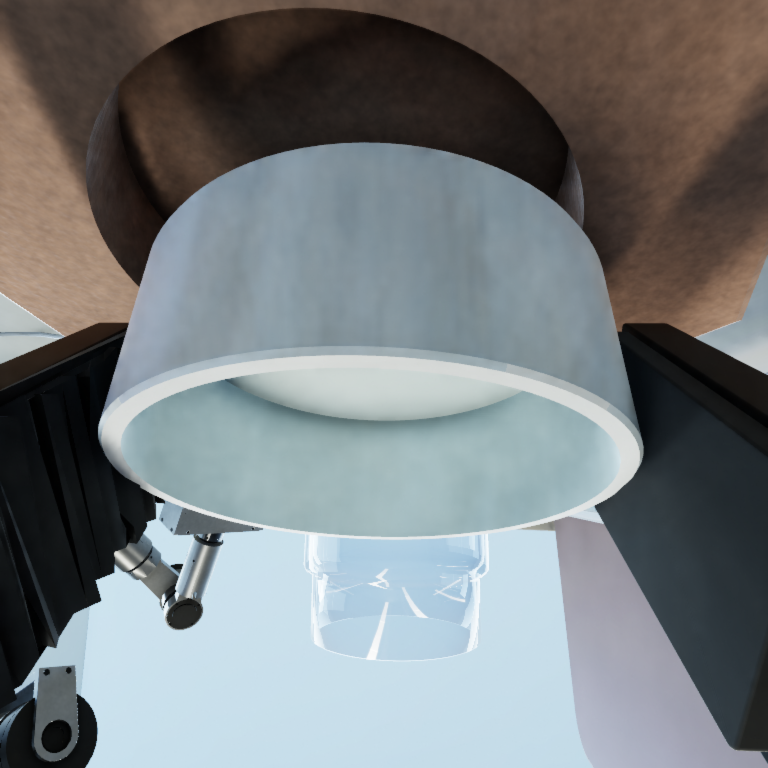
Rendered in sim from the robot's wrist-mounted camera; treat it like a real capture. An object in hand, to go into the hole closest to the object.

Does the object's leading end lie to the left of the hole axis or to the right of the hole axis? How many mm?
6.4 mm right
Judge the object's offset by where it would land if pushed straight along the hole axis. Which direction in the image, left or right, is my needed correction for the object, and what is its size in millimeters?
Left, 6.4 mm
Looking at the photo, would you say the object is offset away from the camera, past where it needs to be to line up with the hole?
Yes
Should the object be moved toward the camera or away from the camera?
toward the camera
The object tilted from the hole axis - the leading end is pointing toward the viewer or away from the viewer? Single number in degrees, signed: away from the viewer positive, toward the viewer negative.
-0.5
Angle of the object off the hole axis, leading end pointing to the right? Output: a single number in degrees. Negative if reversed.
-0.4
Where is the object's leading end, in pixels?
(376, 319)
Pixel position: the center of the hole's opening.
(340, 256)
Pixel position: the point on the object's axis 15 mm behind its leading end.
(372, 403)
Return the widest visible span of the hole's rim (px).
501
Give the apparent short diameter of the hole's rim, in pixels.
358
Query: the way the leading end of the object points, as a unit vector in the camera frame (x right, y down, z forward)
[0.03, -0.88, 0.47]
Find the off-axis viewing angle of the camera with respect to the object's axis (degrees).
55.2
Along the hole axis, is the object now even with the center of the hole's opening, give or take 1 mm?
No
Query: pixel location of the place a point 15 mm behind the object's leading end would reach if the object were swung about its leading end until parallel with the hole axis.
(372, 402)
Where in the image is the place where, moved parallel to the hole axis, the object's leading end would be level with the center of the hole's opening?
(377, 285)
